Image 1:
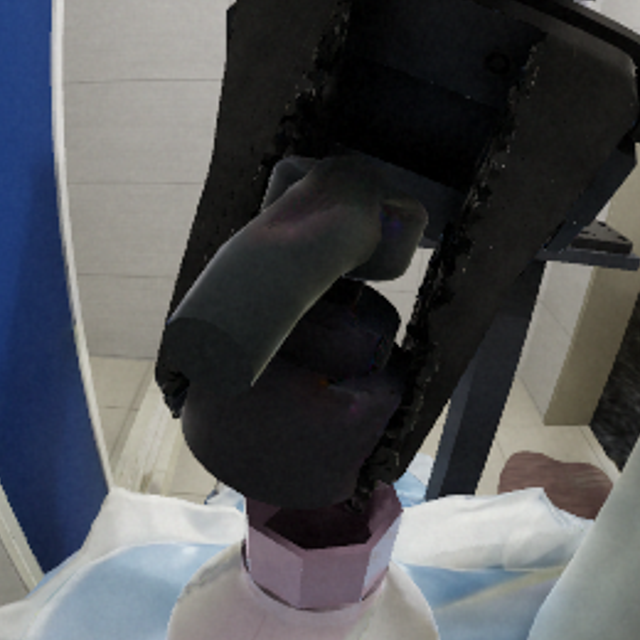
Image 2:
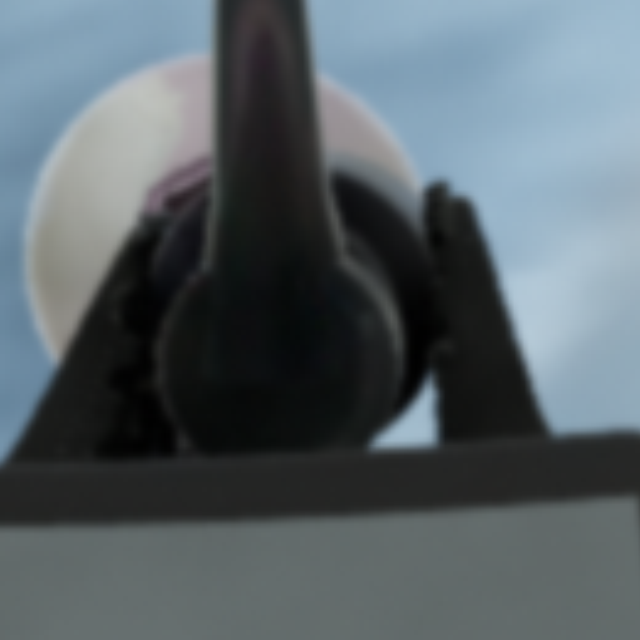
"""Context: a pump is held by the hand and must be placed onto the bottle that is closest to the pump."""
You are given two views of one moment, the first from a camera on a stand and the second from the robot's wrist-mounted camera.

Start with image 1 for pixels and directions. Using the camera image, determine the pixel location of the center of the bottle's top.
(321,494)

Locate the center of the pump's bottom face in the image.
(278,434)

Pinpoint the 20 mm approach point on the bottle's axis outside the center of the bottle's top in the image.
(332,390)

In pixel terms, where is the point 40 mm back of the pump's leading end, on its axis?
(367,186)

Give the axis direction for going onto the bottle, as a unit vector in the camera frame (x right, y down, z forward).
[-0.09, 0.88, 0.48]

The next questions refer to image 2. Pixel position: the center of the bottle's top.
(235,256)

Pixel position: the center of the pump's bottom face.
(316,288)

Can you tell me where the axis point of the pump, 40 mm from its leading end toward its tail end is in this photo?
(252,361)

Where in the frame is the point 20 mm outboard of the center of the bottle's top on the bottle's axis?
(240,261)

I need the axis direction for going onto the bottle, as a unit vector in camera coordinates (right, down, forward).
[-0.01, 0.06, 1.00]

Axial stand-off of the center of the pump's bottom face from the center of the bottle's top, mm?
7 mm

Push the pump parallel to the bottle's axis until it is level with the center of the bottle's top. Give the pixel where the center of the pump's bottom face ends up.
(311,285)

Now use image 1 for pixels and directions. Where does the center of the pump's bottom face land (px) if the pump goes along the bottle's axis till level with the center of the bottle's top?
(277,465)

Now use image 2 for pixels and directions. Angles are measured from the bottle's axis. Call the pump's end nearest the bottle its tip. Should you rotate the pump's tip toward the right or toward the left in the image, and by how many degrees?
Toward the left, 12°

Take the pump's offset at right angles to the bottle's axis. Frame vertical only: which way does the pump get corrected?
Toward the top

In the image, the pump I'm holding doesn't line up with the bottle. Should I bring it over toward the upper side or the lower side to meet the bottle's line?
upper

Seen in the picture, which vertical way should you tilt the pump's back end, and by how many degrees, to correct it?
Up, 6°
